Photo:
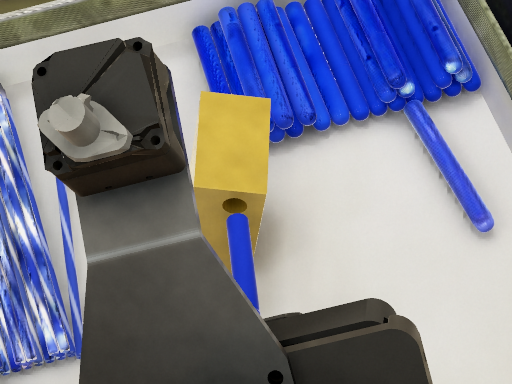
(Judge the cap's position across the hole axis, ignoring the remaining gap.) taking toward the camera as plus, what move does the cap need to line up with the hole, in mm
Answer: -1 mm
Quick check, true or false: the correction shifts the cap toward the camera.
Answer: False
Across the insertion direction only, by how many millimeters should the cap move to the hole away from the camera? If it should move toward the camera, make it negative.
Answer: +1 mm
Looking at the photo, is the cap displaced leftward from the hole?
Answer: No
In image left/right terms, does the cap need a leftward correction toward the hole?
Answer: Yes
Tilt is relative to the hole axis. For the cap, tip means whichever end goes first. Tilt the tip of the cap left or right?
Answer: Right
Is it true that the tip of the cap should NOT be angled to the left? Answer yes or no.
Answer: yes
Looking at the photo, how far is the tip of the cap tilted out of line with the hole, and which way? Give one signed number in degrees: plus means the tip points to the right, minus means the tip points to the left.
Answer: -8°
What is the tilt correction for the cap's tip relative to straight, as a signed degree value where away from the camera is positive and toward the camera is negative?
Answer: -2°
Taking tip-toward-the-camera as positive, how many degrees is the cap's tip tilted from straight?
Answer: -2 degrees
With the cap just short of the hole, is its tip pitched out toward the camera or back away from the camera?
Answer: Back away from the camera
